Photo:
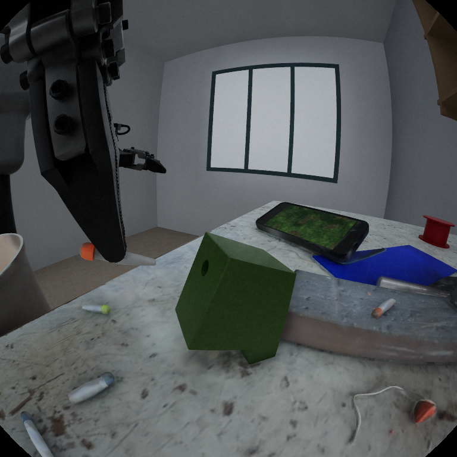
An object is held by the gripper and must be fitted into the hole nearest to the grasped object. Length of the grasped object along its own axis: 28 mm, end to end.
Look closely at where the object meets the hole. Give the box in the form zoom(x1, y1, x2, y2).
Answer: zoom(60, 170, 250, 360)
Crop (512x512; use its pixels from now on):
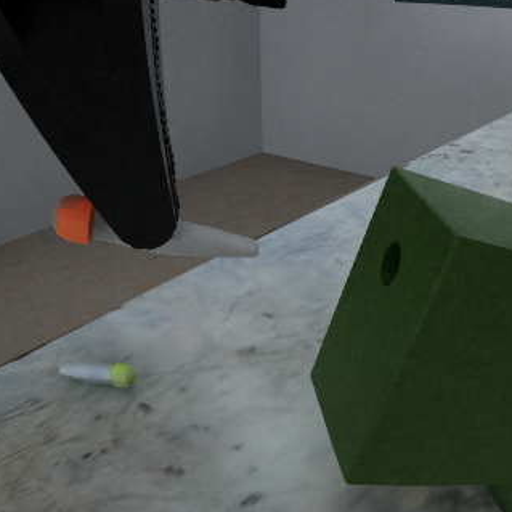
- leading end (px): (257,249)

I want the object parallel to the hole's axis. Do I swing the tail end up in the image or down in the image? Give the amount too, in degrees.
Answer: up, 6°

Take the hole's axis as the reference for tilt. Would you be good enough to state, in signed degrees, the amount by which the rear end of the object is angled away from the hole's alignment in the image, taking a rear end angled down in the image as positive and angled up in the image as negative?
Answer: +6°
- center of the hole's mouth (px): (390,263)
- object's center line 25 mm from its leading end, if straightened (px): (75,197)

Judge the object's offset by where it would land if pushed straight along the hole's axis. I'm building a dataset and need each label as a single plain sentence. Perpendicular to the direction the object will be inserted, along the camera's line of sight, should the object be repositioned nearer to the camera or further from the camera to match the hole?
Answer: It should be repositioned further from the camera.
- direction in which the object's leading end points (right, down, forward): [0.87, 0.18, 0.47]
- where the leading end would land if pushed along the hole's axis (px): (393,280)

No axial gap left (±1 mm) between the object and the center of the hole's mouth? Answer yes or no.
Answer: no
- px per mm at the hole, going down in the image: 6.7
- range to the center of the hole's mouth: 8.4 cm
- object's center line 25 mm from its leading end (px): (72,218)
